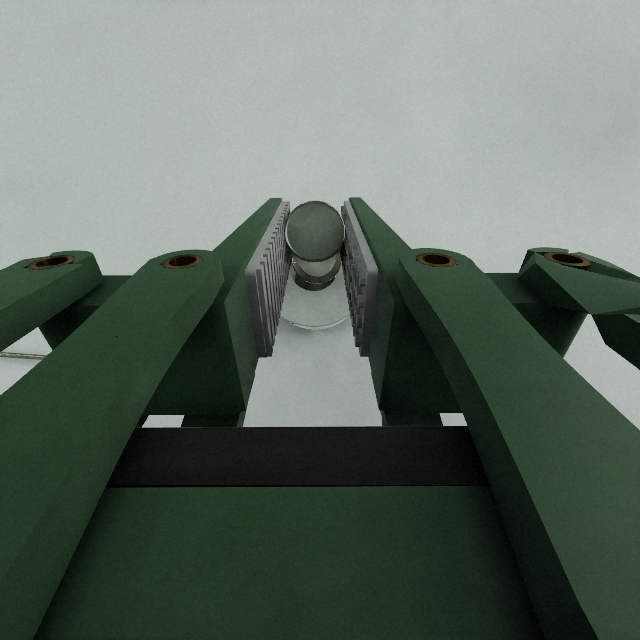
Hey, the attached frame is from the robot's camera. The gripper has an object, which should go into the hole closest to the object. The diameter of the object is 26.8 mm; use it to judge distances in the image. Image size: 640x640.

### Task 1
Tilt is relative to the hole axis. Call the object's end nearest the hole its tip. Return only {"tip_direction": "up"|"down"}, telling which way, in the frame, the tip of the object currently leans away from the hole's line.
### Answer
{"tip_direction": "up"}
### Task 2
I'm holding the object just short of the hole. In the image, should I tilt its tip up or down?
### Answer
Down
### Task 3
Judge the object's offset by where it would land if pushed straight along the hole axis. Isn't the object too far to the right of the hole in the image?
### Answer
Yes
